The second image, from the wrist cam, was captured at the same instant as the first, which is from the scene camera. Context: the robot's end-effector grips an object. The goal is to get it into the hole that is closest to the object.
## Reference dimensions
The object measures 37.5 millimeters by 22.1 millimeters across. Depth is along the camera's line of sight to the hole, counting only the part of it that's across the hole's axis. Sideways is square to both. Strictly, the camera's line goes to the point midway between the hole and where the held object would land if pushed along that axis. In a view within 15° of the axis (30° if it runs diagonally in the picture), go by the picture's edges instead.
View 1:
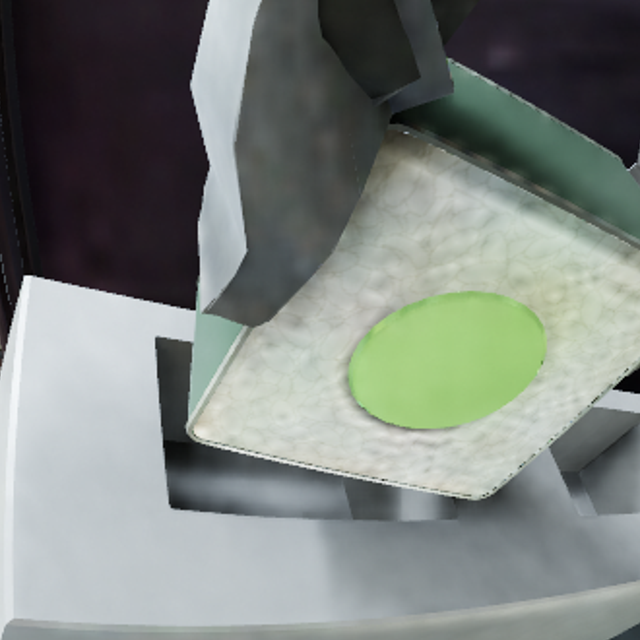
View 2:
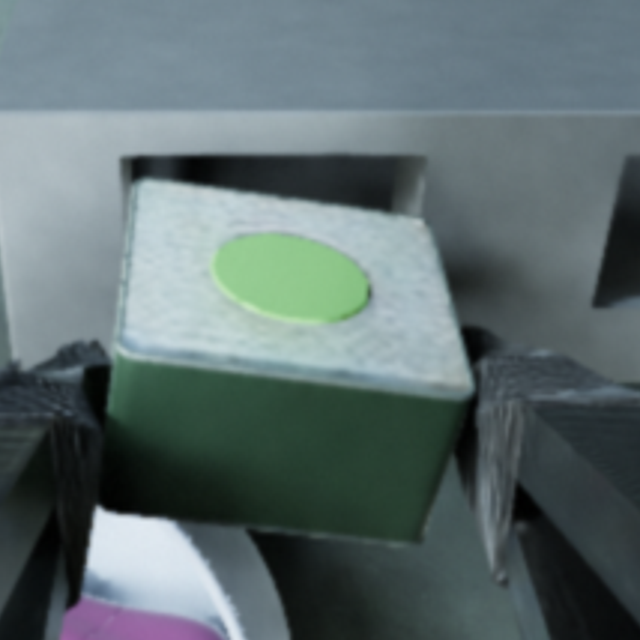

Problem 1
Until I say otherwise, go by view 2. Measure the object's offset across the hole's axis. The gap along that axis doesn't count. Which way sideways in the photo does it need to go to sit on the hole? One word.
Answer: right

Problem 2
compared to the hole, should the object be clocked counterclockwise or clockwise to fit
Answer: counterclockwise

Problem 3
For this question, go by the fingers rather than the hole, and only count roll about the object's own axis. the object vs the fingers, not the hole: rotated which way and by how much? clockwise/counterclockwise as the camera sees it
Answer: clockwise, 9°
